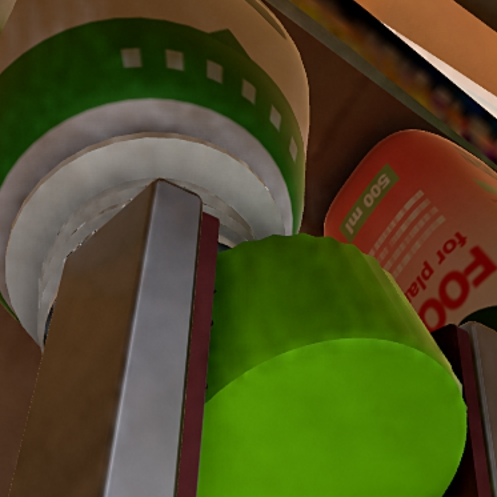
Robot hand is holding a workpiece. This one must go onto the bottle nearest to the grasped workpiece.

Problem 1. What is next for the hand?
Tilt the workpiece's tail end 2.8 deg to the left and 2.9 deg nearer to the camera, pivoting on its leading end. Shift the workpiece 10.5 mm to the left and 4.3 mm nearer to the camera. Then slide it straight on.

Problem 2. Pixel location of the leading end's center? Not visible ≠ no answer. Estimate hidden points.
(271, 359)

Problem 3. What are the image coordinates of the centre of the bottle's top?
(164, 337)

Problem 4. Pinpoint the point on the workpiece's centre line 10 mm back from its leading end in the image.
(300, 425)

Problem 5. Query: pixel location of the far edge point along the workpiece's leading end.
(295, 461)

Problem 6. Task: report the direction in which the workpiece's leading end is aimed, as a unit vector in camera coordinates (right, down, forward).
[-0.28, -0.41, 0.87]

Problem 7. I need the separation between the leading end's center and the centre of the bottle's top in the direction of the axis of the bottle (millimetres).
3.4

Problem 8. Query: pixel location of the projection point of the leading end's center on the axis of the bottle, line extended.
(167, 357)

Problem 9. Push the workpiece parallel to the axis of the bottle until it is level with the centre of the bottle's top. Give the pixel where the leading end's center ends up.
(265, 340)
